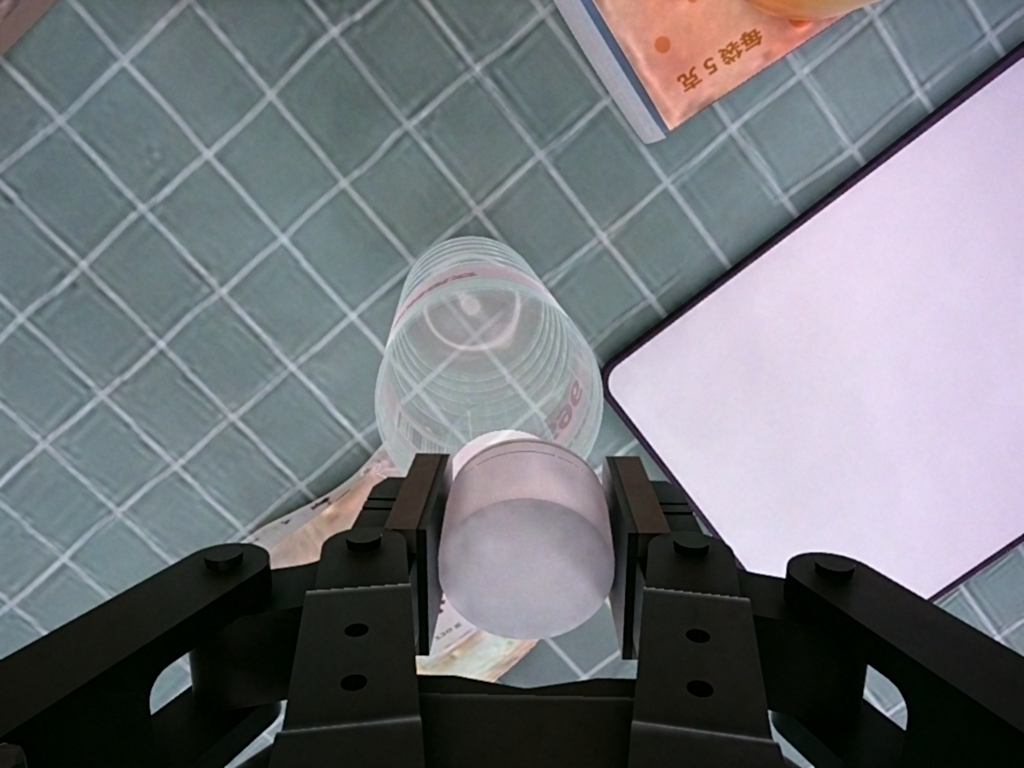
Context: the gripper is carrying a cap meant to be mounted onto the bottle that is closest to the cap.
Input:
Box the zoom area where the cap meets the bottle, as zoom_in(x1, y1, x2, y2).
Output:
zoom_in(390, 330, 650, 590)
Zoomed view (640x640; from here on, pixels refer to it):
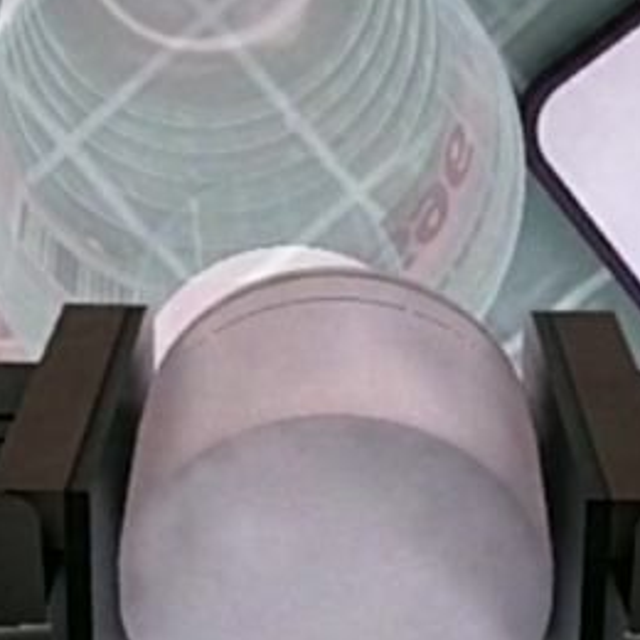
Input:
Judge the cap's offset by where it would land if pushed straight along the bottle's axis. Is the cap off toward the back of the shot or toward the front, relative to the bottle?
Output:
Toward the front
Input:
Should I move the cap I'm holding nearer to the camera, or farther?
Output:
I should move it farther.
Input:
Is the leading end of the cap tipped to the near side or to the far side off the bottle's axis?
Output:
Near side
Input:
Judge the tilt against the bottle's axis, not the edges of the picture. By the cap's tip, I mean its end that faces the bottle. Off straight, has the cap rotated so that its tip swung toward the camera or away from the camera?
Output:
Toward the camera
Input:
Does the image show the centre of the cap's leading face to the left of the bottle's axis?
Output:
No
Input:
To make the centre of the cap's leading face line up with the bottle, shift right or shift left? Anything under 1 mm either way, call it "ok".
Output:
Left
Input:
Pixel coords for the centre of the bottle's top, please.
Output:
(285,389)
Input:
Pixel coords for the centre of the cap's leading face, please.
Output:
(336,435)
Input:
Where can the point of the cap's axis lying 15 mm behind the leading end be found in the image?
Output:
(335,548)
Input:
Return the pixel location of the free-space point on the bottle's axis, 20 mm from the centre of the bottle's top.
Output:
(305,493)
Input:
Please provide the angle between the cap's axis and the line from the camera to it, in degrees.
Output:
33
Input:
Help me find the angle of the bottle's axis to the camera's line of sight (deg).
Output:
24
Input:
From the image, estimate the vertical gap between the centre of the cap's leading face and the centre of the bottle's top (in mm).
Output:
13
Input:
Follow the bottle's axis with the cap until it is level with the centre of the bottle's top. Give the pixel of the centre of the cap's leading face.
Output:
(320,370)
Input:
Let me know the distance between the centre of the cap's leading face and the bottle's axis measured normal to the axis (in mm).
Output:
3
